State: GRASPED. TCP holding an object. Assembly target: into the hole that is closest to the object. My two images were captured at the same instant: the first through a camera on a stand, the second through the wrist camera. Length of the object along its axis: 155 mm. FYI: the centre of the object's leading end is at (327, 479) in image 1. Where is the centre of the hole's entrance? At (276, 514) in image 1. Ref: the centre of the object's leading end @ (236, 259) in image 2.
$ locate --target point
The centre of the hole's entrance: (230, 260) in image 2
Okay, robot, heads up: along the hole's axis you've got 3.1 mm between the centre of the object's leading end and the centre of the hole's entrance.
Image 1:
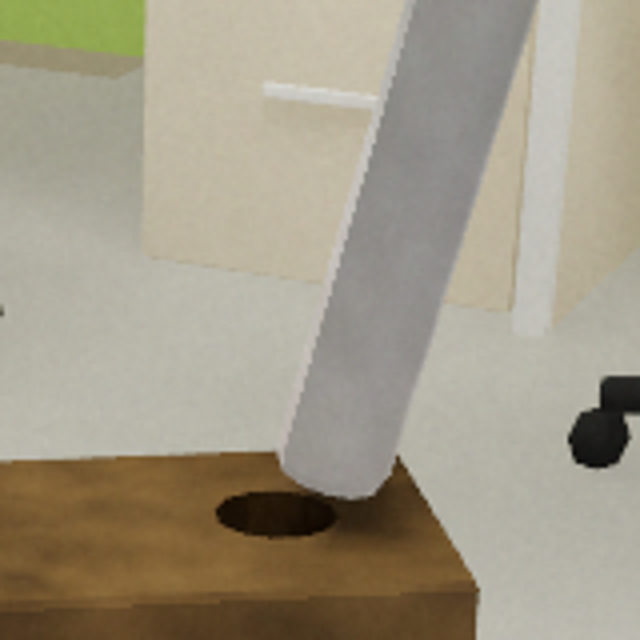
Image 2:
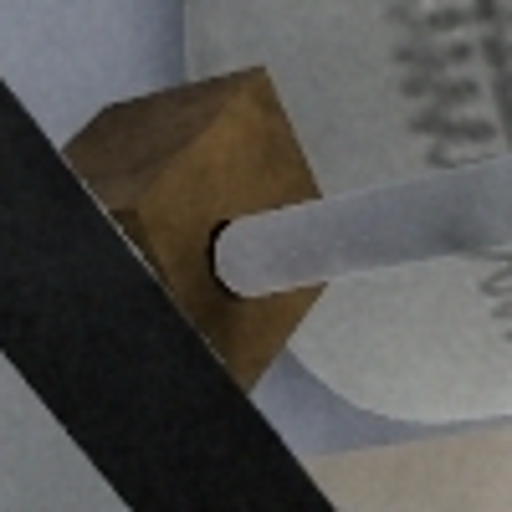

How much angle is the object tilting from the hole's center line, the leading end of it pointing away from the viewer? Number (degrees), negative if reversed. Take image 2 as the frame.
12.9
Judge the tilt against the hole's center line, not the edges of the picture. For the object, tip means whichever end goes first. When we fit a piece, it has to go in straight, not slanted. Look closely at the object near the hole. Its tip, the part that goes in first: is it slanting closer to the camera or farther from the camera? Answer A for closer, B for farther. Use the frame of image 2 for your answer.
B
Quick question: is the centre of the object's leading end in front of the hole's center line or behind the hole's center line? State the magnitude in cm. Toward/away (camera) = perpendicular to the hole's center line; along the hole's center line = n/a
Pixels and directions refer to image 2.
In front, 0.3 cm
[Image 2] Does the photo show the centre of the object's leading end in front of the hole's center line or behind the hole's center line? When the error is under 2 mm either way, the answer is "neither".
In front
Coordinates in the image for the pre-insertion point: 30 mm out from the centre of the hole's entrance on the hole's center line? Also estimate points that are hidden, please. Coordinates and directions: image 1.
(295, 82)
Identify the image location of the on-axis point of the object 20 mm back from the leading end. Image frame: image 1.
(409, 207)
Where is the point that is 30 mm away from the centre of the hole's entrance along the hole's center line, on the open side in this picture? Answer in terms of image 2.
(480, 207)
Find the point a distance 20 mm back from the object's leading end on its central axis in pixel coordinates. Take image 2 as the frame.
(377, 228)
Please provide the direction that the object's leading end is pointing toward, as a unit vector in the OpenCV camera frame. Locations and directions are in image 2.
[-0.72, 0.29, 0.63]
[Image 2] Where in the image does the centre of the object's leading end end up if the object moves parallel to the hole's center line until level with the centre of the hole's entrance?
(212, 264)
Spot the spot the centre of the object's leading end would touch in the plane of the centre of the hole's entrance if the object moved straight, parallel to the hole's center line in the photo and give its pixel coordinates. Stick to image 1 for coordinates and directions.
(325, 520)
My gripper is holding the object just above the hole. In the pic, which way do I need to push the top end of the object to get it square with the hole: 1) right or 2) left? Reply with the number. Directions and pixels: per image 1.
2
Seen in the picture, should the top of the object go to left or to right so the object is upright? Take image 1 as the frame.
left
